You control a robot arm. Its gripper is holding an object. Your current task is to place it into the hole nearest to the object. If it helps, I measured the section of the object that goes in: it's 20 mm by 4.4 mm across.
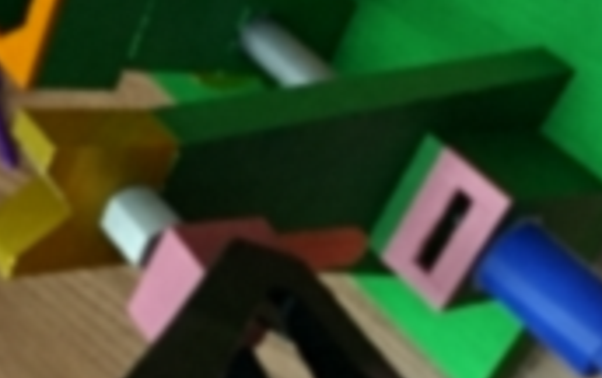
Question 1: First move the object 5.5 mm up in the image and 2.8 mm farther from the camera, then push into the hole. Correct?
No. Roll the object 3° counterclockwise, as seen from its back end. Then make that move, and guide it straight in.
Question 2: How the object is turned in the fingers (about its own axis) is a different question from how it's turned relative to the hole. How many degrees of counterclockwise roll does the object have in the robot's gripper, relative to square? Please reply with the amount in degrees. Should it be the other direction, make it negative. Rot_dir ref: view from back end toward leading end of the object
2
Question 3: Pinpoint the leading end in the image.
[345, 270]
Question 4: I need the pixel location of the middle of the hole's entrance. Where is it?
[441, 231]
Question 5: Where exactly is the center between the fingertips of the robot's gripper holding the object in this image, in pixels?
[235, 295]
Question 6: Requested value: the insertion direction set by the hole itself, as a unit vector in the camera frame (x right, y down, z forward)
[0.71, -0.07, 0.70]
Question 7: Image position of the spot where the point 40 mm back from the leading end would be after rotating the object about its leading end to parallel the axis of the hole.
[193, 293]
